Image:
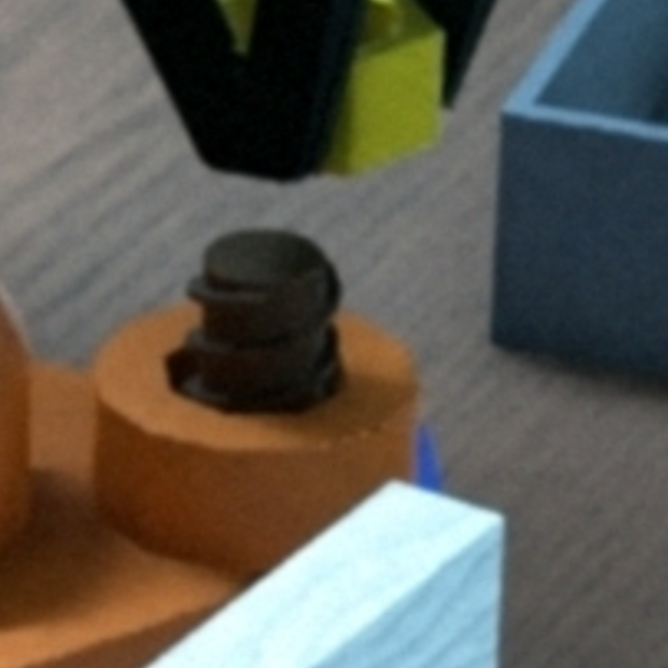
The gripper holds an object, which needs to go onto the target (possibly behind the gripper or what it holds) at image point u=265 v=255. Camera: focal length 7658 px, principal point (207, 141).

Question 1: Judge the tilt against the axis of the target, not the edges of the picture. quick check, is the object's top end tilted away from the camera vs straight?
yes

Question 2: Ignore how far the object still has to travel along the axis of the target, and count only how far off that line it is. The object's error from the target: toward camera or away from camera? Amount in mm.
Away from camera, 3.3 mm.

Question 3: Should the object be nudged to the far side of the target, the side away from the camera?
No

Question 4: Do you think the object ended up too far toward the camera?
No

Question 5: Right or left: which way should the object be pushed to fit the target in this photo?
It should be pushed to the left.

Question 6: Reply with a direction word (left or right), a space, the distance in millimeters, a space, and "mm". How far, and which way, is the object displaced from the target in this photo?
right 5.1 mm
